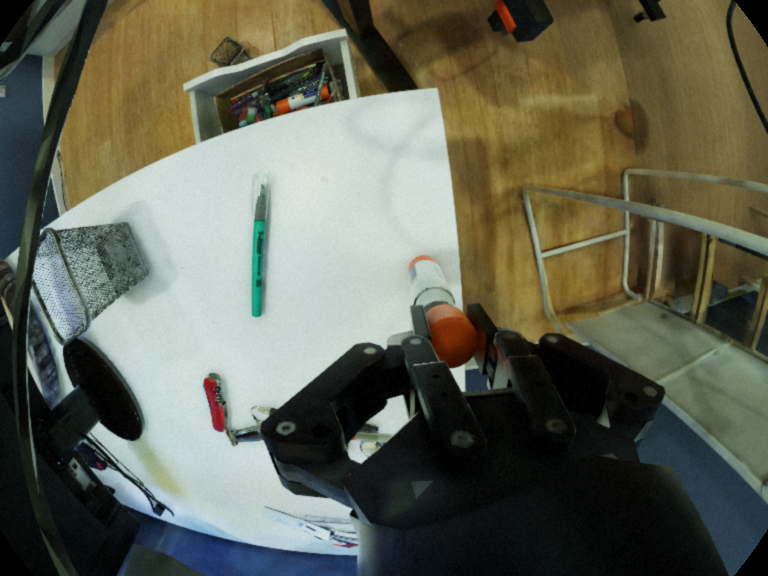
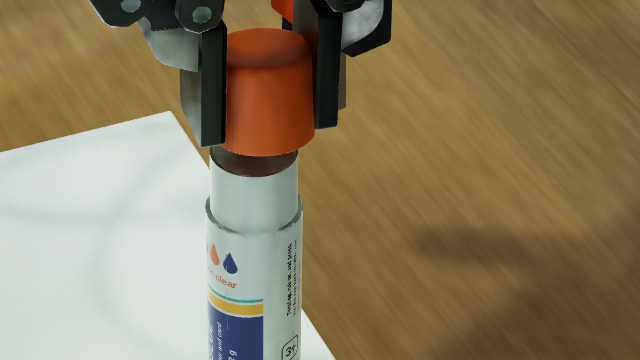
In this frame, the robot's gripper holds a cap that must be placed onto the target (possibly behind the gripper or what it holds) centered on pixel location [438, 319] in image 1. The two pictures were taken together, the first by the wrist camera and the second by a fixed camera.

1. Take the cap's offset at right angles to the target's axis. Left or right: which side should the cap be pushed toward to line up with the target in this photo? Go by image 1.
left
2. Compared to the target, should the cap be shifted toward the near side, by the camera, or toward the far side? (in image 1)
Toward the near side, 2.4 mm.
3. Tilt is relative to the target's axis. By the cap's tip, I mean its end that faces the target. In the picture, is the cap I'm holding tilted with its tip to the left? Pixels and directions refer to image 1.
Yes
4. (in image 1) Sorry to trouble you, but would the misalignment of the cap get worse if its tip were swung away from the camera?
Yes
